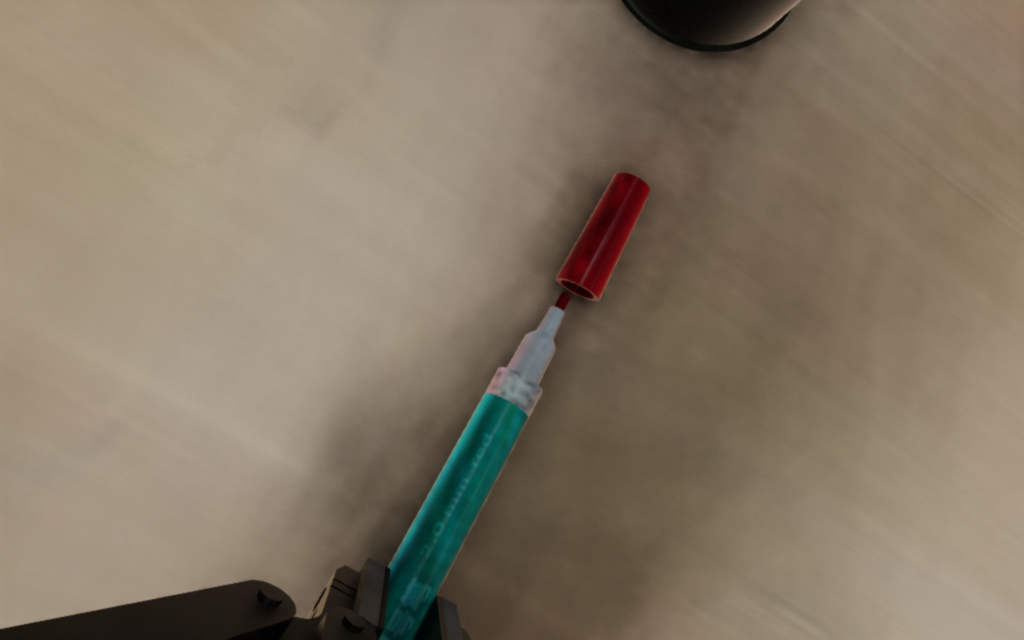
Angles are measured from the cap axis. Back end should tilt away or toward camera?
away

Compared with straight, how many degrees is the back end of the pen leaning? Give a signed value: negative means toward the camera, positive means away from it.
-12°

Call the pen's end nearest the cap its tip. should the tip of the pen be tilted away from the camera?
no

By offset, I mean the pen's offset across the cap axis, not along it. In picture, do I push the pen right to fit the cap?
Yes

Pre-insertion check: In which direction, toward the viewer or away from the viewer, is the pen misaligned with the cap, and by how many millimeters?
Toward the viewer, 4 mm
